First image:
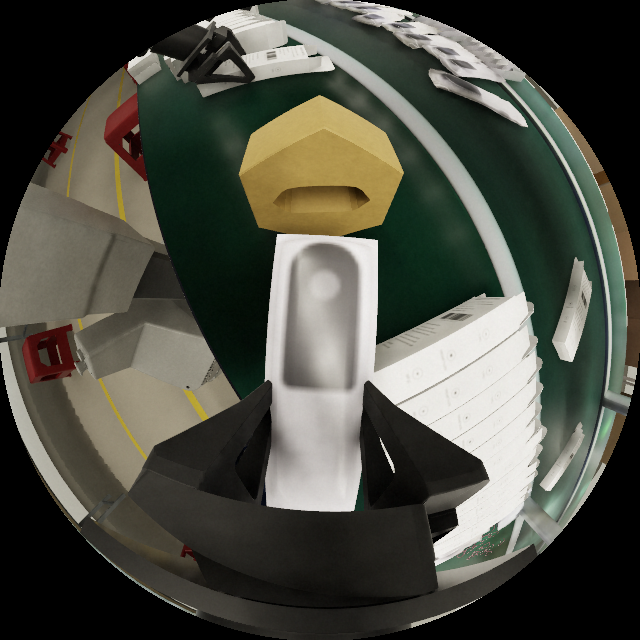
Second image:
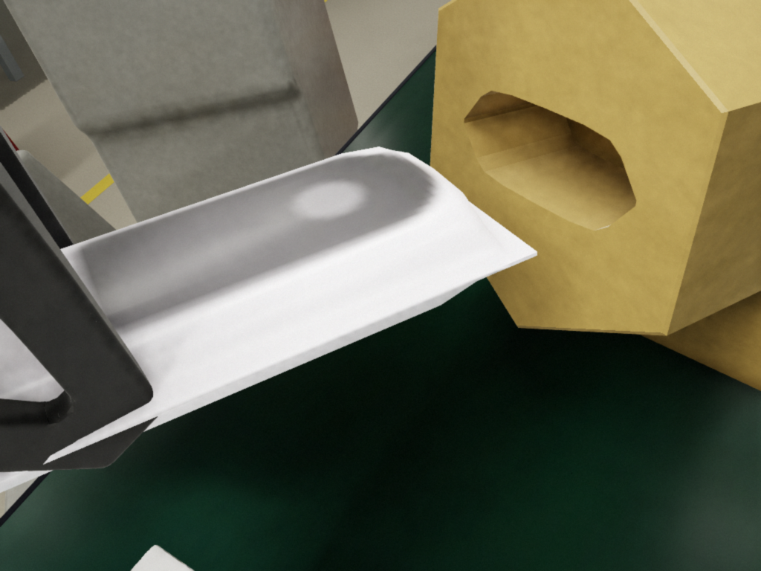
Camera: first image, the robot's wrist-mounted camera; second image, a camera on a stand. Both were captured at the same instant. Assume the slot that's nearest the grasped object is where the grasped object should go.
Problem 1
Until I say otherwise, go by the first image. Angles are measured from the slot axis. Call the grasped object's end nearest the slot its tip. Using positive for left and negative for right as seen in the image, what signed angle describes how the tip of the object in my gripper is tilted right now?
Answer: -6°
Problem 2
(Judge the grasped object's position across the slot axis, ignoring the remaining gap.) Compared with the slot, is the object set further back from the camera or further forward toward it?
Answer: Further back
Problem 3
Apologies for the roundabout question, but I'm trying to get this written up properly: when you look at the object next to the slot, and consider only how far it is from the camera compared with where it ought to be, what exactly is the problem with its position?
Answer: It's too far from the camera
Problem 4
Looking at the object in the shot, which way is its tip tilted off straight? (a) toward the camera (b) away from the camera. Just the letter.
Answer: a
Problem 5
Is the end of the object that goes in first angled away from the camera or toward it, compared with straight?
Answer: toward
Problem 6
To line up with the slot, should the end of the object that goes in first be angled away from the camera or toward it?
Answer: away
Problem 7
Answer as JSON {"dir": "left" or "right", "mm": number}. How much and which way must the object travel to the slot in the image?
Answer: {"dir": "left", "mm": 1.8}
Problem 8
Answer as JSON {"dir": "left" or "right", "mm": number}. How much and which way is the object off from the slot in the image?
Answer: {"dir": "right", "mm": 1.8}
